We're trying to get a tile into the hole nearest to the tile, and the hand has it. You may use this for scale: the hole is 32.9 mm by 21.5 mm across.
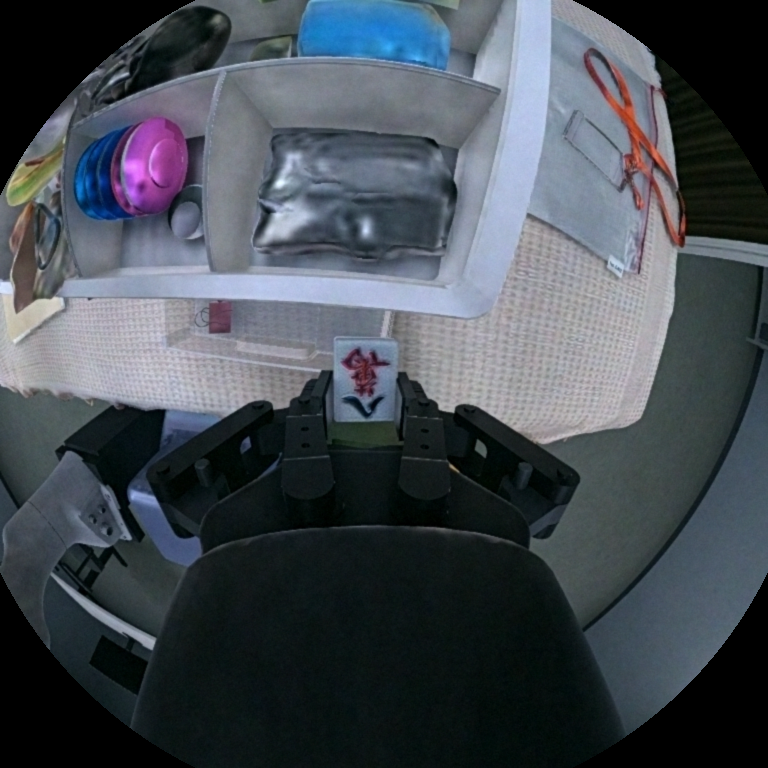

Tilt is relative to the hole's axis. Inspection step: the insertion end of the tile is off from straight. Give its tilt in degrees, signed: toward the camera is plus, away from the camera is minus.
11.4°
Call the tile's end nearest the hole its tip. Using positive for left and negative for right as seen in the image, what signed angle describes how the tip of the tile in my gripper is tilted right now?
-7.5°
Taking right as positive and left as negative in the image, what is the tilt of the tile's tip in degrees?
7.5°
